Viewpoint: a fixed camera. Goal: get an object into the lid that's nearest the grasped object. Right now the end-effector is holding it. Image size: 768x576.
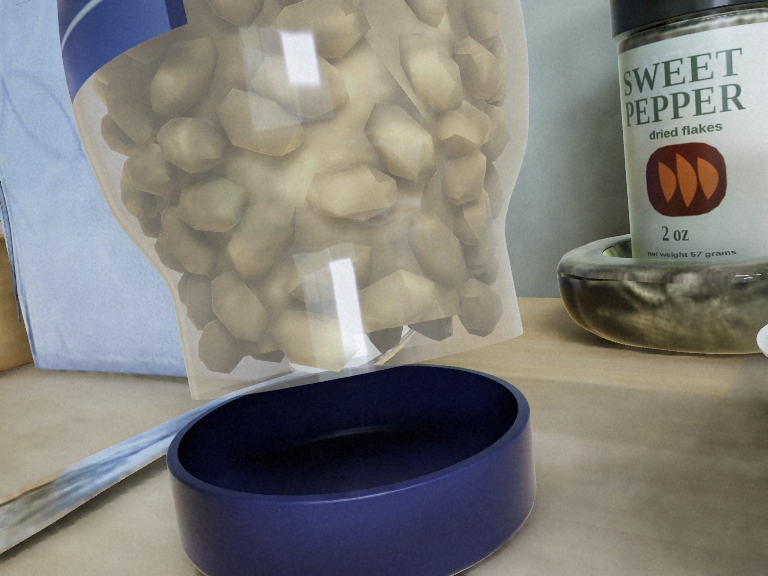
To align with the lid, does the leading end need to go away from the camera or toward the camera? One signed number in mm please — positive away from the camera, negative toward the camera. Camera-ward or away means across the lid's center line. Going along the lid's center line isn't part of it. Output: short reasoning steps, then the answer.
Leading end at (359, 366), lid at (349, 416)
Gap along the axis ≈ 8.9 mm
Pushed straight in, it lands at (365, 411)
Its miss has a component of 2.3 px away from the camera
Scale that way ≈ 1.83 px/mm
Offset = 2.3 / 1.83 = 1.3 mm
Answer: -1.3
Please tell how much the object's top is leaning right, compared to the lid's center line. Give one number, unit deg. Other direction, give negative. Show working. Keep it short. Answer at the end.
Leading end at (359, 366)
50 mm back along its center line: (309, 107)
If it were straight, that would be at (324, 90)
The difference has a component of 16.4 px left
At about 5.51 px/mm, that's 16.4 / 5.51 = 3.0 mm
Its top leans asin(3.0 / 50) = 3° that way, so its leading end points right
Answer: -3
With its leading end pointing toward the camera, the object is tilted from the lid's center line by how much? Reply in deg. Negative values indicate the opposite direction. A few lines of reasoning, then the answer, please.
If it were straight, the object would be seen about 74° from end-on
It's seen about 88° from end-on
Its top leans 88 - 74 = 14° away from the camera, so its leading end points toward the camera
Answer: 14
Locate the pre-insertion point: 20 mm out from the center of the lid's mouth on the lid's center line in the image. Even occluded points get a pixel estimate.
(335, 311)
